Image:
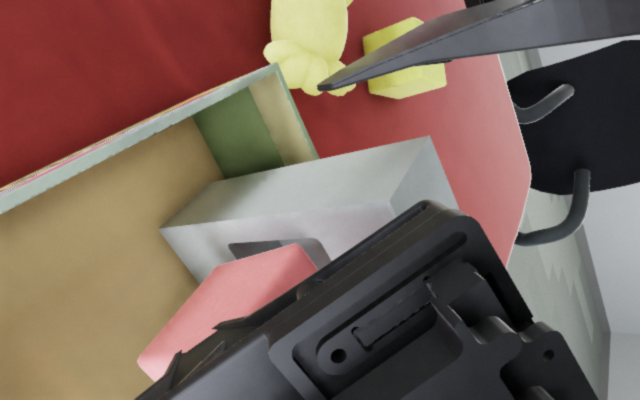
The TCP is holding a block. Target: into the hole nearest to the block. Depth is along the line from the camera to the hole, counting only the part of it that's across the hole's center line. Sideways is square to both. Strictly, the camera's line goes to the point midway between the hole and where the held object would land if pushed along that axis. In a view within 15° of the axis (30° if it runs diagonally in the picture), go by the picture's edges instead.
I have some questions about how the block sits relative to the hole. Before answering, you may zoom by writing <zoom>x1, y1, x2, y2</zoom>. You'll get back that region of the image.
<zoom>200, 120, 470, 390</zoom>
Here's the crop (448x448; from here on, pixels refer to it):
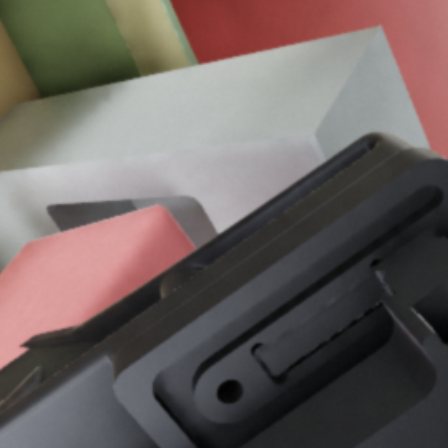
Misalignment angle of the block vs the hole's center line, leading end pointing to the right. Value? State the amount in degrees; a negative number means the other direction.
-2.1
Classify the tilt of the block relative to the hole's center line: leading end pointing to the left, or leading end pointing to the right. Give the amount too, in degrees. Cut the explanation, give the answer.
2.1° left
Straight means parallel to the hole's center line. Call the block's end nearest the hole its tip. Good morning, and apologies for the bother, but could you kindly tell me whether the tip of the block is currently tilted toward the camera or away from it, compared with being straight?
Away
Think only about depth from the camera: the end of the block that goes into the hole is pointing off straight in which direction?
Away from the camera
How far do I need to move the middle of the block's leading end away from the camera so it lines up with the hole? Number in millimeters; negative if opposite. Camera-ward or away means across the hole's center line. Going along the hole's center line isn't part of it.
1.0
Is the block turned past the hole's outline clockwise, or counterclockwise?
counterclockwise
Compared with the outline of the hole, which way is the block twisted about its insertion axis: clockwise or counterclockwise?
It's twisted counterclockwise.
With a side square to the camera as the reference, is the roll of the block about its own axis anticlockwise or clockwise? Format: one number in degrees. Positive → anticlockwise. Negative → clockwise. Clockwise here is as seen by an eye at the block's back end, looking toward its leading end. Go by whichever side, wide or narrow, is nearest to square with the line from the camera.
-30.9
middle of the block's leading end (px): (152, 298)
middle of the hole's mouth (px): (163, 281)
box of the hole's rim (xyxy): [42, 194, 293, 362]
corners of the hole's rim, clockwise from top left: (42, 205), (195, 194), (293, 362), (140, 345)
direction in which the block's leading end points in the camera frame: [0.42, -0.57, 0.70]
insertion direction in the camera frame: [0.47, -0.59, 0.66]
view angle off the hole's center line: 59.6°
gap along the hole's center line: 7.4 mm
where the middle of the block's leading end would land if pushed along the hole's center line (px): (165, 280)
